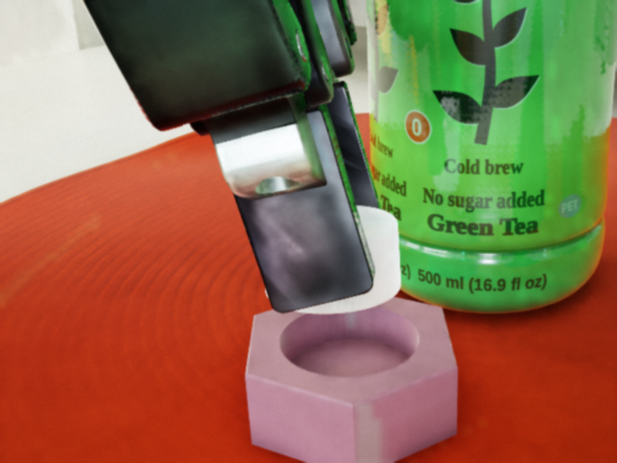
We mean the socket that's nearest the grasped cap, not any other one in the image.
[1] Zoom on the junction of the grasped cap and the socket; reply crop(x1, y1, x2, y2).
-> crop(110, 120, 440, 450)
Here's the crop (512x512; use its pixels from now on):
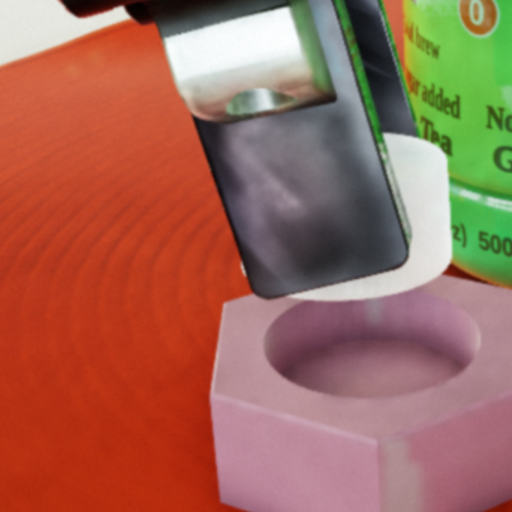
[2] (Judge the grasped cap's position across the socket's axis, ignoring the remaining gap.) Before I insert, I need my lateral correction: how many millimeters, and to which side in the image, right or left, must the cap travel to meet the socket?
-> 3 mm, right
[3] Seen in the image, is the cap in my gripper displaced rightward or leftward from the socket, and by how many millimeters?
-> Leftward, 3 mm
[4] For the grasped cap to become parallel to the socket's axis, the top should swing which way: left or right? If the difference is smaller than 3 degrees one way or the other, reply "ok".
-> ok
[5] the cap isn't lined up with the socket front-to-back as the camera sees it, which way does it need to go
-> forward, toward the camera
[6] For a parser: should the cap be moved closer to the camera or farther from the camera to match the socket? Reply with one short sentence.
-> It should be moved closer to the camera.
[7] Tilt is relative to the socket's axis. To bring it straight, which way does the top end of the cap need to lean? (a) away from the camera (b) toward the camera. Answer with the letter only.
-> b
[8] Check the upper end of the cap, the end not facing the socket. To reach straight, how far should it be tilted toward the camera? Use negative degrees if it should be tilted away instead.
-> 7°
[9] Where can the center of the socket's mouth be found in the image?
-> (371, 338)
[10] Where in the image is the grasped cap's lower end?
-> (346, 264)
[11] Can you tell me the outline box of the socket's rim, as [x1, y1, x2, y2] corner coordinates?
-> [263, 286, 480, 398]
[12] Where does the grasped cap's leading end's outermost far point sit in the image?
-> (346, 230)
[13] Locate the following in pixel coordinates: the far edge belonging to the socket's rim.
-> (368, 286)
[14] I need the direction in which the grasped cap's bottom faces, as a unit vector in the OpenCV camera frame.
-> [0.07, 0.96, 0.28]
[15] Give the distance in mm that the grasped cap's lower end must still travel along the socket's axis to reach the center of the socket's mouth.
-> 12 mm
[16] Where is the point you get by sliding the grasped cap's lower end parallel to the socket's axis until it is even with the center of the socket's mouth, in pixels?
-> (350, 336)
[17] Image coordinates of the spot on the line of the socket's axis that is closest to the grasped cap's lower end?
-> (368, 266)
